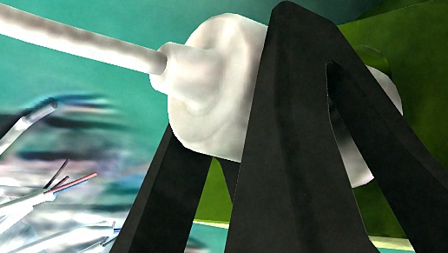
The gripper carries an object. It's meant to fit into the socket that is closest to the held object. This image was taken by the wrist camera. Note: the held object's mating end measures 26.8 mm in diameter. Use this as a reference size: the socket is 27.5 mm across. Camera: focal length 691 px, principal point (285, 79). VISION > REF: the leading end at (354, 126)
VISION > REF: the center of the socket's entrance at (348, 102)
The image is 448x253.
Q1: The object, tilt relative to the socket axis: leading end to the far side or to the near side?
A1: far side
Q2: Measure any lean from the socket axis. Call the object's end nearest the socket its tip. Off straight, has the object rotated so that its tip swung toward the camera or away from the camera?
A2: Away from the camera
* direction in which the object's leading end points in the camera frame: [0.73, 0.26, 0.63]
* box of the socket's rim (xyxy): [309, 44, 393, 161]
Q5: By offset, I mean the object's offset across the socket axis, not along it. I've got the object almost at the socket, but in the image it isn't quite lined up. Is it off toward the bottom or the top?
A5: bottom
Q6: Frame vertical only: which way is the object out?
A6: Toward the bottom
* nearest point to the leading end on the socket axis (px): (341, 99)
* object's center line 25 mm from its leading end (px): (269, 99)
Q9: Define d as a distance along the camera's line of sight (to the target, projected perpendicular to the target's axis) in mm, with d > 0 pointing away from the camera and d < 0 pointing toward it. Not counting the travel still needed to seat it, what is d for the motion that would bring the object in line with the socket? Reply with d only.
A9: 7.2
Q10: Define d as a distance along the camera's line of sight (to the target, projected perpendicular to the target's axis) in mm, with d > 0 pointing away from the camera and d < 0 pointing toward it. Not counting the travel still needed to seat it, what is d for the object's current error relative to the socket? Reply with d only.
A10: -7.2
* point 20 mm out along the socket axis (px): (280, 78)
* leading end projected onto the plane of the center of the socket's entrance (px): (361, 129)
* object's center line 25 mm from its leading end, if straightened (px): (264, 97)
